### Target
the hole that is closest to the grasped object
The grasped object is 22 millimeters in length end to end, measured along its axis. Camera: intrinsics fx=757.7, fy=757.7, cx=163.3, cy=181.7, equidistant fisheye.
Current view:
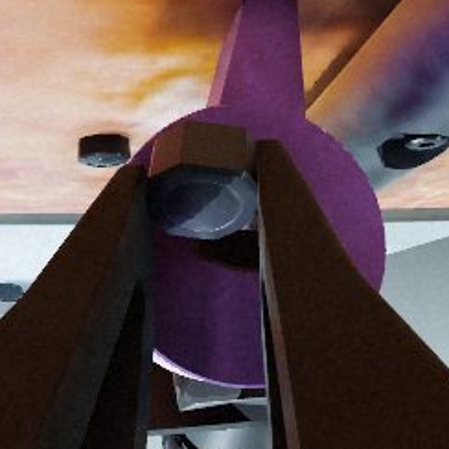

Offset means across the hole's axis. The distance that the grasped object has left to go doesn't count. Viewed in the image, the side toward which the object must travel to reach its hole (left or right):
Right
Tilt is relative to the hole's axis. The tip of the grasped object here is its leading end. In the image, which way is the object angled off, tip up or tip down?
Tip down
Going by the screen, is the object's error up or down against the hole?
The error is up on the screen.
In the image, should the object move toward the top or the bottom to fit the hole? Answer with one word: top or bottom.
bottom
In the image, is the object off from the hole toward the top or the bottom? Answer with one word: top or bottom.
top
